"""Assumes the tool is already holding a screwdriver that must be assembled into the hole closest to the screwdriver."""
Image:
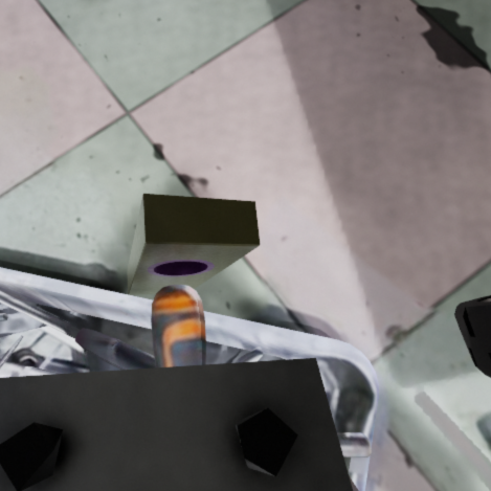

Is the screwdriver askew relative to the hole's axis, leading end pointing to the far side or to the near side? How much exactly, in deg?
6.8 degrees to the near side
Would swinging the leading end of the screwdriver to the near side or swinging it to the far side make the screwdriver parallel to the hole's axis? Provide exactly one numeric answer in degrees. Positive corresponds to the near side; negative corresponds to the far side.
-6.8
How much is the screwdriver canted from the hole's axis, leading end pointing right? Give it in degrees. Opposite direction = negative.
-0.1
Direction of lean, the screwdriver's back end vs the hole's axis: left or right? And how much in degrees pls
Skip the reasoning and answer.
0.1 degrees right
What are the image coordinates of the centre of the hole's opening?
(180, 269)
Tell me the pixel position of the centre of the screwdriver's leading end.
(175, 284)
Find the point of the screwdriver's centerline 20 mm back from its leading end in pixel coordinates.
(178, 323)
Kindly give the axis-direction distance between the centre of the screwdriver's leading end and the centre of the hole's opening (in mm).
8
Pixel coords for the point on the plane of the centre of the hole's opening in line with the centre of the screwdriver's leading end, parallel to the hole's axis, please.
(174, 269)
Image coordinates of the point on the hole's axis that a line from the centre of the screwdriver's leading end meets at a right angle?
(181, 284)
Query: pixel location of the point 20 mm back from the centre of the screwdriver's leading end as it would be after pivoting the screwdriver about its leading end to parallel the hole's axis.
(178, 323)
